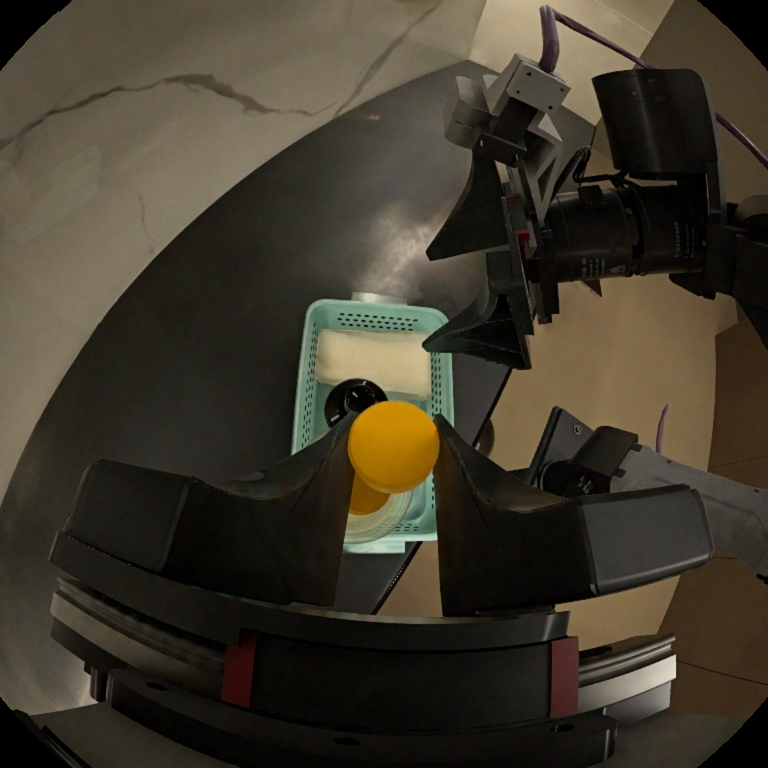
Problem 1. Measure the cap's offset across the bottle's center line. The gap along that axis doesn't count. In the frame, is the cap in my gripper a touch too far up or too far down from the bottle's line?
up

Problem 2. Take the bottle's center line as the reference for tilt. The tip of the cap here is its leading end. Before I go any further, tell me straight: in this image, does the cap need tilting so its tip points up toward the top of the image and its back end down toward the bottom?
Yes

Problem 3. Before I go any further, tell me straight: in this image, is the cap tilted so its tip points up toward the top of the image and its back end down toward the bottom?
No

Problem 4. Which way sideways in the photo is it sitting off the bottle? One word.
right

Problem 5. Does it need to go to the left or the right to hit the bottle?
left

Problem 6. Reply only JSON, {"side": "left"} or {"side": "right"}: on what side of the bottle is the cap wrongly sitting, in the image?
{"side": "right"}

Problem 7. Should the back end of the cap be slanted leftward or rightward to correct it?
It should be slanted rightward.

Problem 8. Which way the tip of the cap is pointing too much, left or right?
It points too much to the right.
